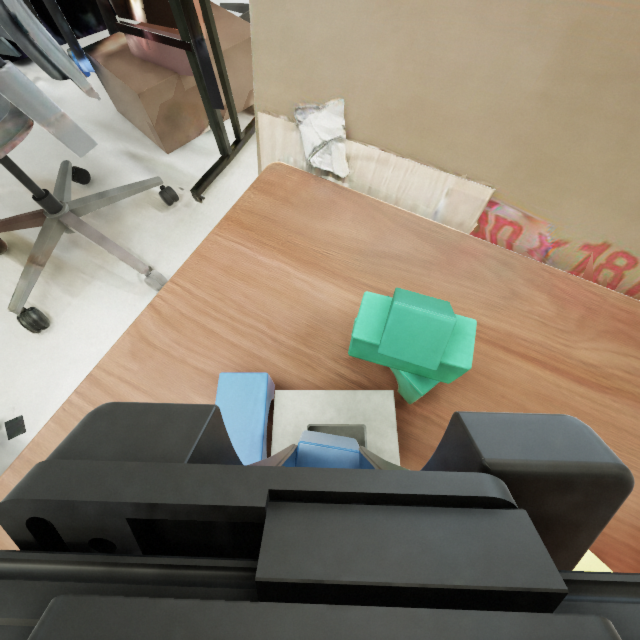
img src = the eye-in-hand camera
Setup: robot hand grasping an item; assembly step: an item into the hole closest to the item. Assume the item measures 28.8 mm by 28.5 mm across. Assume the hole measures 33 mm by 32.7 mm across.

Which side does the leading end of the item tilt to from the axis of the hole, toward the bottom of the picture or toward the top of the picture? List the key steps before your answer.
Leading end at (325, 462)
10 mm back along its center line: (325, 467)
If it were straight, that would be at (325, 461)
The difference has a component of 5.9 px toward the bottom of the picture
At about 2.24 px/mm, that's 5.9 / 2.24 = 2.6 mm
Its back end leans asin(2.6 / 10) = 15° that way, so its leading end points toward the top of the picture
So: Up

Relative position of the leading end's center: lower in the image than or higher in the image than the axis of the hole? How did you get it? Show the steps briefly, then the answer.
Leading end at (325, 462), hole at (337, 455)
Gap along the axis ≈ 5.5 mm
Pushed straight in, it lands at (325, 462)
Its miss has a component of 6.4 px toward the bottom of the picture
Scale that way ≈ 2.03 px/mm
Offset = 6.4 / 2.03 = 3.2 mm
So: Lower

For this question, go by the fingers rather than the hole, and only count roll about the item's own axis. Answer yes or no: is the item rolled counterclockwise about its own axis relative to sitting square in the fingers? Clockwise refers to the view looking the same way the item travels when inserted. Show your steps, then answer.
Across its leading end, its midline runs from (298, 457) to (353, 466)
Square in the fingers, that would run from (297, 461) to (353, 462)
So it's rolled about 8° clockwise
So: No

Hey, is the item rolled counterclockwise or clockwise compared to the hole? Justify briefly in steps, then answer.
Across its leading end, its midline runs from (298, 457) to (353, 466)
Matched to the hole, that would run from (297, 461) to (353, 462)
So it's rolled about 9° clockwise
So: Clockwise

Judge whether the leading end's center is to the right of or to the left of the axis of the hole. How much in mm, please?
Left, 6.2 mm

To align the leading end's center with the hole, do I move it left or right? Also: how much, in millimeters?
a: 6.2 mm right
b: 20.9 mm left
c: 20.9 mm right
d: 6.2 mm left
a
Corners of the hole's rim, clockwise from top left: (307, 423), (366, 424), (369, 490), (305, 489)
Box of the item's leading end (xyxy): [293, 429, 356, 496]
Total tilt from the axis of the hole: 15 degrees
